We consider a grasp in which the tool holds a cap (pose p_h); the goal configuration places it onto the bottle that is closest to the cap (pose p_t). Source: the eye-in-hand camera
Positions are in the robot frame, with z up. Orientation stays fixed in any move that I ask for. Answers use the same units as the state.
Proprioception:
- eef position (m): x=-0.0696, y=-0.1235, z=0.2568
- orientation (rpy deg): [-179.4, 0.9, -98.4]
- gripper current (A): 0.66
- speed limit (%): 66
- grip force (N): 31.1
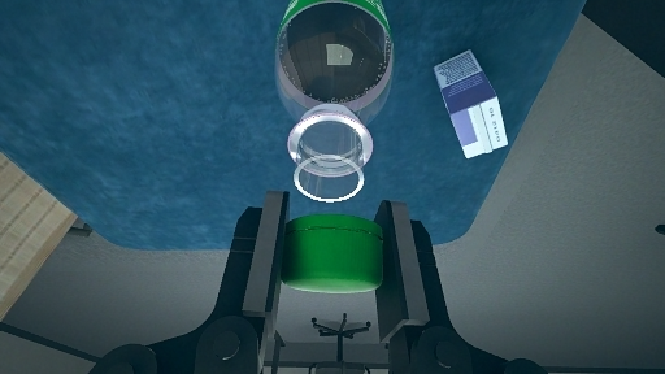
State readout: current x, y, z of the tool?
x=-0.0696, y=-0.1235, z=0.2568
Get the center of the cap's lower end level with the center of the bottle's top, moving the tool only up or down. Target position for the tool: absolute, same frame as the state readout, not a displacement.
x=-0.0696, y=-0.1235, z=0.2369
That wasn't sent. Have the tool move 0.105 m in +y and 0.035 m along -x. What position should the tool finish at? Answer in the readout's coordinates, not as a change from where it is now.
x=-0.1046, y=-0.0185, z=0.2568
